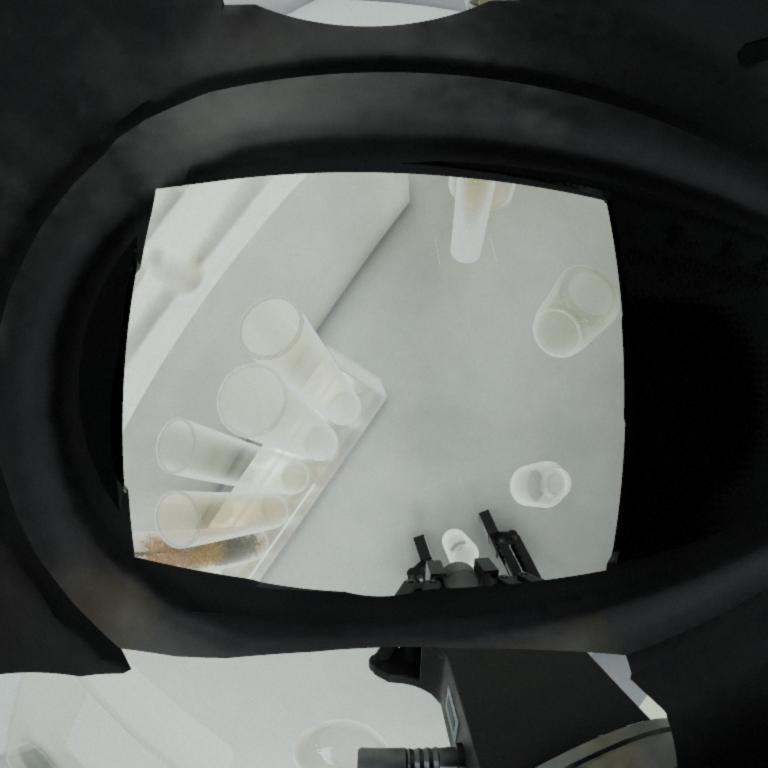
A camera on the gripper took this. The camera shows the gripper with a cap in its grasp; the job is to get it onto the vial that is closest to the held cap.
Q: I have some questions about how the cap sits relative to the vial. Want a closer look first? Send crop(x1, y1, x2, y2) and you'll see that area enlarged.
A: crop(390, 510, 490, 610)
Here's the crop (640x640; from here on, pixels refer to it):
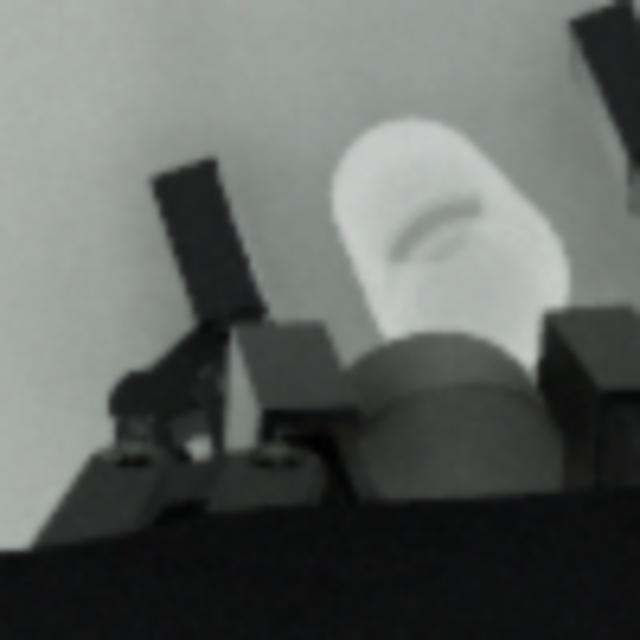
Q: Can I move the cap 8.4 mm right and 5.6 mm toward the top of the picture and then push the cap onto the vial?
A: Not yet. Tilt the cap's tail end 6° left and 13° toward the top of the picture, pivoting on its leading end. Then make that move, and guide it straight on.
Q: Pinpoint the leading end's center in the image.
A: [423, 431]
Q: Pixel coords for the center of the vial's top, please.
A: [484, 308]
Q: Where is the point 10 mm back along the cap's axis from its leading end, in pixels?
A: [446, 482]
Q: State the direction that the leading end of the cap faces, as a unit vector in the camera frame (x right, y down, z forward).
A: [-0.01, 0.05, 1.00]
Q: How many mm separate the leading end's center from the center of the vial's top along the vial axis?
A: Hard to tell from nearly end-on: about 18 to 44 mm. A look from the side would help.
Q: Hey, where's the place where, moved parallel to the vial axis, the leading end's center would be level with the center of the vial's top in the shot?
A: [397, 367]
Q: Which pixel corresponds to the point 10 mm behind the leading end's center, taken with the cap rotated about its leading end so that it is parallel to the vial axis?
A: [435, 458]
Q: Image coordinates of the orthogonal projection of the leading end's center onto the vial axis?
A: [522, 365]
